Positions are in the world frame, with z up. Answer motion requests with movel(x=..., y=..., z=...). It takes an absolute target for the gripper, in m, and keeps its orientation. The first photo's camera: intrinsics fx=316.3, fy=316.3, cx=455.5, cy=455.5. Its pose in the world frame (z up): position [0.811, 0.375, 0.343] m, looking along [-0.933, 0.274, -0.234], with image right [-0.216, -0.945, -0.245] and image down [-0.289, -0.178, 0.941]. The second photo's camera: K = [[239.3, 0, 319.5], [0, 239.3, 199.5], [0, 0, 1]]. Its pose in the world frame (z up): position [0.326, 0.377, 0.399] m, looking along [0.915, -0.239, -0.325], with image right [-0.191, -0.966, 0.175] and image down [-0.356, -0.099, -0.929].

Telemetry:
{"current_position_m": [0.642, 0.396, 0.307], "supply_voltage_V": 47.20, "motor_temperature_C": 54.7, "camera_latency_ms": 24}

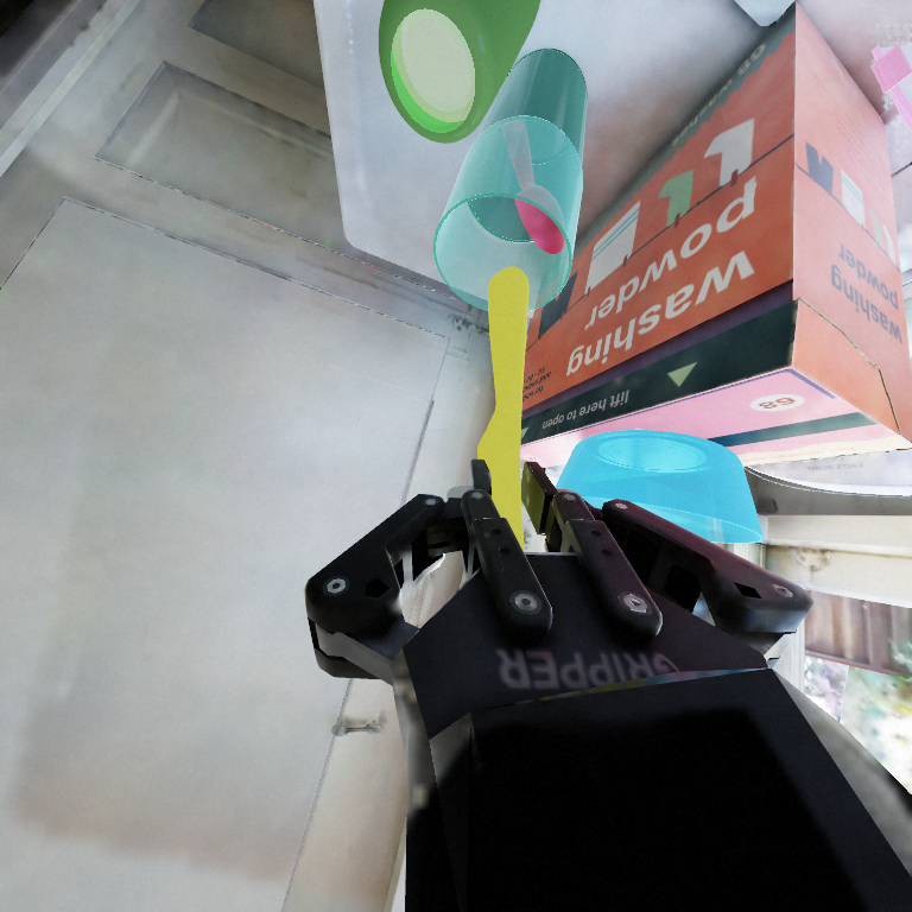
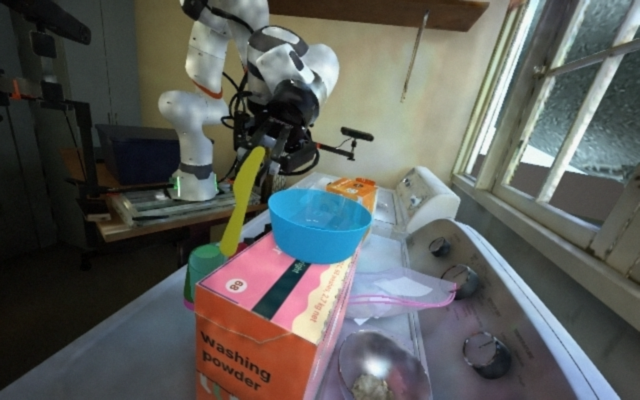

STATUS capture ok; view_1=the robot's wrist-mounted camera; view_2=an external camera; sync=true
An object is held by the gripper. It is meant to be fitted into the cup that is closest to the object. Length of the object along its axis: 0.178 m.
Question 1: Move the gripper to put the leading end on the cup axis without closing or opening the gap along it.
movel(x=0.642, y=0.404, z=0.307)
